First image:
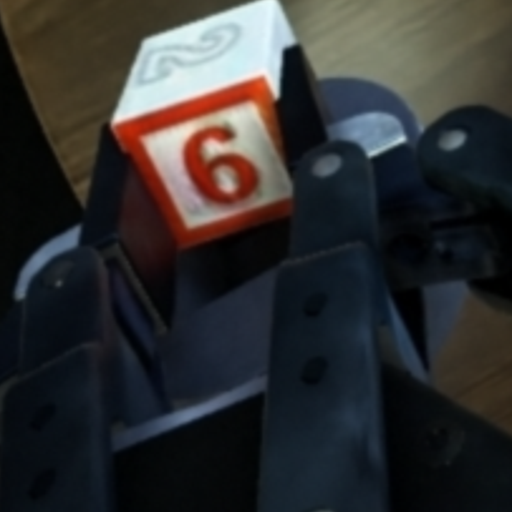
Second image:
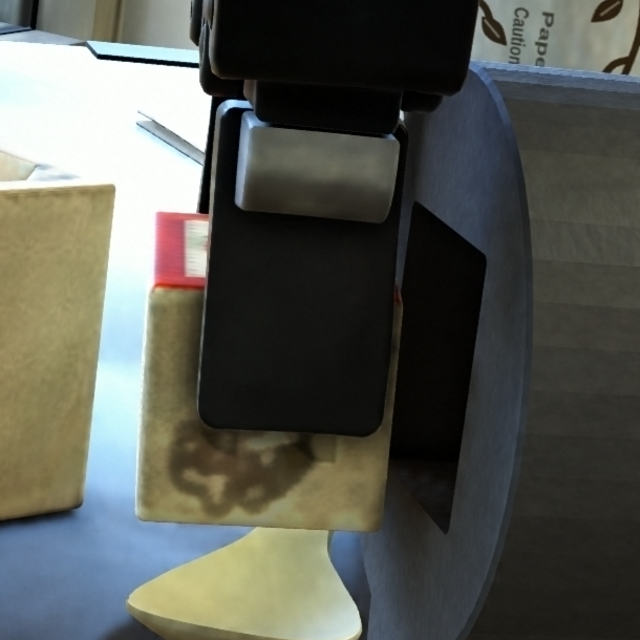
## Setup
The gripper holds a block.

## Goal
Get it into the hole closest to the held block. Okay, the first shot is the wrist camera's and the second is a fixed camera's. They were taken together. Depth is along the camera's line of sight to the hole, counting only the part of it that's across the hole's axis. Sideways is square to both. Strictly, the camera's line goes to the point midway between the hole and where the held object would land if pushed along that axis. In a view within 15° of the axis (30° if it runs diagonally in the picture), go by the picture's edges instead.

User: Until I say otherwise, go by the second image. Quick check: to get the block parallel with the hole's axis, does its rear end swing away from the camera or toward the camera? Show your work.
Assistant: If it were straight, the block would be seen about 74° from end-on
It's seen about 84° from end-on
Its rear end leans 84 - 74 = 10° away from the camera, so its leading end points toward the camera
=> toward

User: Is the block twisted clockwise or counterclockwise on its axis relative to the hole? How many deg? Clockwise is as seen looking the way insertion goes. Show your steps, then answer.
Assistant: Across its leading end, its midline runs from [373, 488] to [395, 259]
Matched to the hole, that would run from [374, 493] to [394, 255]
So it's rolled about 7° clockwise
=> clockwise, 7°

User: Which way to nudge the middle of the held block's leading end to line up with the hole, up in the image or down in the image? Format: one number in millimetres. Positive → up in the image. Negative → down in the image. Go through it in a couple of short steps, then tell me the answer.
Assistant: Leading end at [384, 375], hole at [430, 362]
Gap along the axis ≈ 4.4 mm
Pushed straight in, it lands at [418, 377]
Its miss has a component of 16.1 px down in the image
Scale that way ≈ 8.12 px/mm
Offset = 16.1 / 8.12 = 2.0 mm
=> 2.0

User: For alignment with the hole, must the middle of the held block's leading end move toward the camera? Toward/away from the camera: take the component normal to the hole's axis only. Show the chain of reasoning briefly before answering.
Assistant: The second image: leading end at [384, 375], hole at [430, 362]
The first image: leading end at [257, 176], hole at [251, 212]
Let g be the gap along the axis, d the offset away from the second image's camera, and s the offset downward in the second image
s ≈ 2.0 mm
In the second image it looks 5.5 mm out along the axis: 0.96 g + 0.28 d = 5.5
In the first image it looks 5.0 mm across the axis (right is positive): 0.99 d + 0.11 s = 5.0
Solving: g = 4.3 mm, d = 4.8 mm
=> yes
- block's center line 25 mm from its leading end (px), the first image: [208, 73]
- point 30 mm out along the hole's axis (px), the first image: [167, 103]
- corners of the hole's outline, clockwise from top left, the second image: [413, 194], [487, 257], [447, 541], [378, 455]
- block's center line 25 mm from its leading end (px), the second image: [180, 364]
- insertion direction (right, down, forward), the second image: [0.95, 0.06, 0.30]
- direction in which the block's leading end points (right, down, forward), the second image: [0.99, 0.06, 0.13]
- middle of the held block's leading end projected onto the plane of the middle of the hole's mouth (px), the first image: [268, 191]
